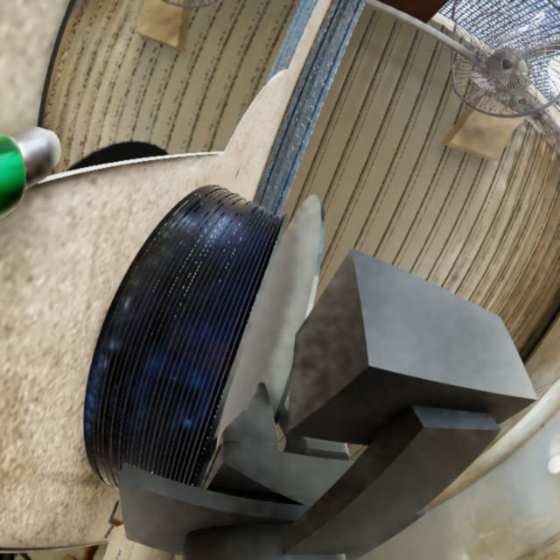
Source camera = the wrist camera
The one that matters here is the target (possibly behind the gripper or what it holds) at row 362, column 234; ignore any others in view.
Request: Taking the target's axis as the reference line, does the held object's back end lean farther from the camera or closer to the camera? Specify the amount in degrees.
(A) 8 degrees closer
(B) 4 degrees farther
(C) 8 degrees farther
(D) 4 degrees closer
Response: B
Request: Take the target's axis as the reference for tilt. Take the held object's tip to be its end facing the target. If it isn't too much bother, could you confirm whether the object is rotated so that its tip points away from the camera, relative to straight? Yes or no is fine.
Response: No
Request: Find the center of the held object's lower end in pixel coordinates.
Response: (254, 345)
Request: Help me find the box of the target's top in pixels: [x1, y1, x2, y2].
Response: [185, 212, 289, 514]
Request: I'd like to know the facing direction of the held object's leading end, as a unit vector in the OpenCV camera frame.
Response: [-0.93, -0.33, -0.14]
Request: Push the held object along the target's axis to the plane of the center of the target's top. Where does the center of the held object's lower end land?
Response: (242, 340)
